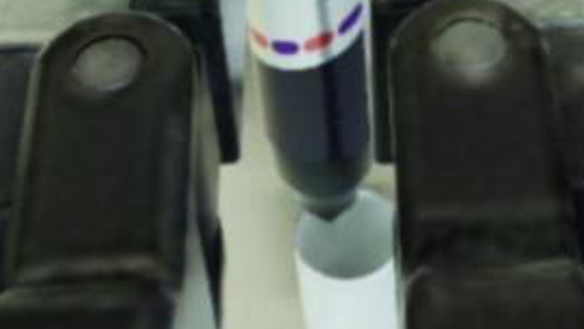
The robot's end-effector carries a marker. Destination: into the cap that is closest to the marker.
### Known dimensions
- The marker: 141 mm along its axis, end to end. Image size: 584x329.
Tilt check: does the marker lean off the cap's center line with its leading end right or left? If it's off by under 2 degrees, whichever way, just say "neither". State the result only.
neither

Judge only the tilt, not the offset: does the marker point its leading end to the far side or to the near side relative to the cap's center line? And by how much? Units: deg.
1.4 degrees to the far side

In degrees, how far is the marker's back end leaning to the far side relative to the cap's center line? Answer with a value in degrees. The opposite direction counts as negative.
-1.4

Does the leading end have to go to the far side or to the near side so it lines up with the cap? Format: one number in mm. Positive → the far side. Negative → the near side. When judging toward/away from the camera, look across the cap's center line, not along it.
-2.0

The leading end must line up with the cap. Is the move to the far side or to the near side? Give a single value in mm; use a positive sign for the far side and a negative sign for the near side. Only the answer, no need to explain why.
-2.0
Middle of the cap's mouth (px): (348, 232)
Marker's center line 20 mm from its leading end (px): (322, 128)
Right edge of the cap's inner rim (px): (401, 227)
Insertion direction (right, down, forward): [0.00, 0.70, 0.72]
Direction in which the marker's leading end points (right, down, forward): [-0.01, 0.68, 0.73]
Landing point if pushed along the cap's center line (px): (329, 221)
